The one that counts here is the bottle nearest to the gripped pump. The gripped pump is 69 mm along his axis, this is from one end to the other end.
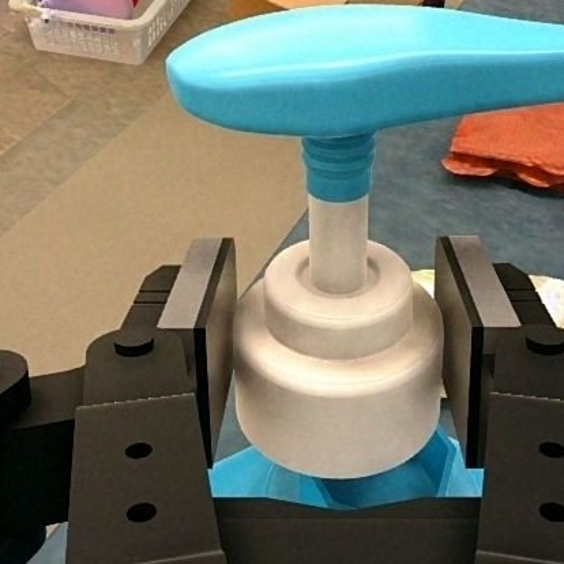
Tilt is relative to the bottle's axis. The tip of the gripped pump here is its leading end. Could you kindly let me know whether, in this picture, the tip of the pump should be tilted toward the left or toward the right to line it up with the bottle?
The tip should be tilted toward the left.
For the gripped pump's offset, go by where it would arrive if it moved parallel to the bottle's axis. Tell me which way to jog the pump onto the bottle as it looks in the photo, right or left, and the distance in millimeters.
Right, 8.2 millimeters
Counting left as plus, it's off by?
8.2 mm
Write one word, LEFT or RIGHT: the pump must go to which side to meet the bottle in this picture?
RIGHT
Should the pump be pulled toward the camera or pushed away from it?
pushed
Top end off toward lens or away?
away
